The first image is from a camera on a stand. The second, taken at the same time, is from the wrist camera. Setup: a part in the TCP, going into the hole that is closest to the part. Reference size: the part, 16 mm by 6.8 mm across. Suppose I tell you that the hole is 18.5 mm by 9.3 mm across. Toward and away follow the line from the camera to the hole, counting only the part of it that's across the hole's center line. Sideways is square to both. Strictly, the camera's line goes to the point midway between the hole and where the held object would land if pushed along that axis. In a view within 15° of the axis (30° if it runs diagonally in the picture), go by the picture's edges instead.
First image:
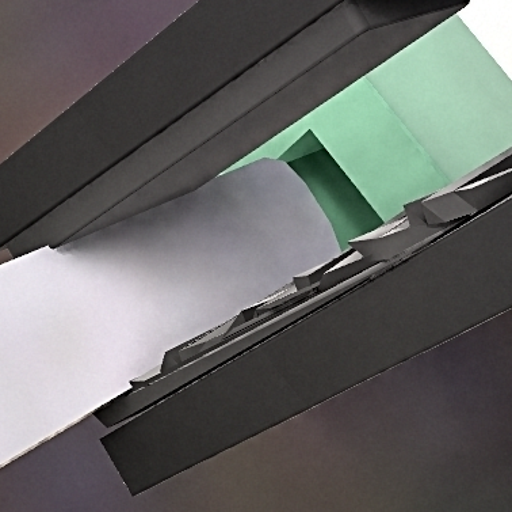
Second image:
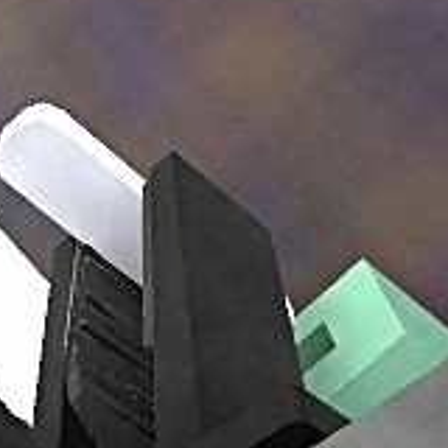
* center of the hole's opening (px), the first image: (329, 205)
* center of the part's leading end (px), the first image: (298, 216)
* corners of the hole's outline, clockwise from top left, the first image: (262, 171), (309, 128), (398, 240), (348, 281)
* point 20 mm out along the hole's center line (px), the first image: (263, 237)
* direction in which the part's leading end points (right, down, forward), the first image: [0.49, -0.23, 0.84]
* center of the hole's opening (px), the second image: (299, 359)
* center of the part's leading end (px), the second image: (276, 340)
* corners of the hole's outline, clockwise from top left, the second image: (264, 372), (324, 320), (336, 346), (273, 398)
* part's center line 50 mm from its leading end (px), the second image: (107, 206)
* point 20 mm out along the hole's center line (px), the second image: (239, 317)
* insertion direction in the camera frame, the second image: [0.69, 0.63, 0.36]
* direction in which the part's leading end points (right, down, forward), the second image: [0.70, 0.66, 0.29]
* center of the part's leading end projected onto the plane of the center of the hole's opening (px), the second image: (300, 357)
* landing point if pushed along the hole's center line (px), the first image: (325, 203)
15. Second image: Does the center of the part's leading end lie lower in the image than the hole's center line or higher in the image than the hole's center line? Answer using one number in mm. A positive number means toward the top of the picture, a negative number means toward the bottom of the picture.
0.6
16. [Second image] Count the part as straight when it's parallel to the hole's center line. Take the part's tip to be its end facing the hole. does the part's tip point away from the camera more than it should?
no
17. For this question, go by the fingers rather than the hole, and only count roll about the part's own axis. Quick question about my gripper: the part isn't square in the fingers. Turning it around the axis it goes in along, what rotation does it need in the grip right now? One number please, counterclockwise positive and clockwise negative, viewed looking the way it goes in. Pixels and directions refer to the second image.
-2°
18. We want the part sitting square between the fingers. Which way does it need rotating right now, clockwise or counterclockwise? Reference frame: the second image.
It needs rotating clockwise, by 2°.
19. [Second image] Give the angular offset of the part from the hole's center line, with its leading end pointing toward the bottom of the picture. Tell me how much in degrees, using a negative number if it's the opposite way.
2
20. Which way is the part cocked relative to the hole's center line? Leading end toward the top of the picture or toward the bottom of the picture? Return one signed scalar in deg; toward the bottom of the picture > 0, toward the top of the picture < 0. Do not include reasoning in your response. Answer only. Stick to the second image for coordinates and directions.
2
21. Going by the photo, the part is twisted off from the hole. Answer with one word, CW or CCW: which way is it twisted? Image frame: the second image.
CW
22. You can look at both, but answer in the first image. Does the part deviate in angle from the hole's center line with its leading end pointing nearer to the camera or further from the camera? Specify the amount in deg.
nearer, 4°
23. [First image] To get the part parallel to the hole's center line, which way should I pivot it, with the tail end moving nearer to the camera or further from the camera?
nearer
